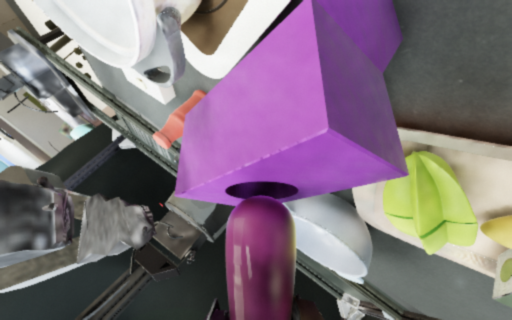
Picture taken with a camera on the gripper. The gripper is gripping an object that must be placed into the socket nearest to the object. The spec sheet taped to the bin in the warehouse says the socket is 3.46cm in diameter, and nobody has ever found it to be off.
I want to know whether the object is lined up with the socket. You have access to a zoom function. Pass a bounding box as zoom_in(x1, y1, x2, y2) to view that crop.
zoom_in(140, 90, 370, 320)
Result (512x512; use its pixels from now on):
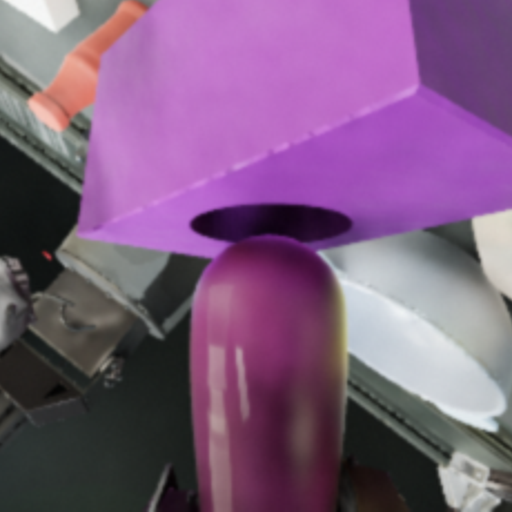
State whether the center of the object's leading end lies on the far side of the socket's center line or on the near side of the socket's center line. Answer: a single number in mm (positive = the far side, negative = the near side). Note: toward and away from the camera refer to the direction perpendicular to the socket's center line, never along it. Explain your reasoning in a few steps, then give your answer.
Leading end at (269,238), socket at (270,227)
Gap along the axis ≈ 2.1 mm
Pushed straight in, it lands at (269,229)
Its miss has a component of 2.2 px to the far side
Scale that way ≈ 1.15 px/mm
Offset = 2.2 / 1.15 = 1.9 mm
=> +1.9
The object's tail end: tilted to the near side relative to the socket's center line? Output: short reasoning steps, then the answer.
If it were straight, the object would be seen about 77° from end-on
It's seen about 72° from end-on
Its tail end leans 77 - 72 = 5° to the near side, so its leading end points to the far side
=> yes
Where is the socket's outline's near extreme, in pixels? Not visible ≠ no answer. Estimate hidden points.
(270,203)
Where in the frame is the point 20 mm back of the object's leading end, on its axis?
(268,335)
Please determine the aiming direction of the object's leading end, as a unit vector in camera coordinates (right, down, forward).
[0.01, -0.89, 0.46]
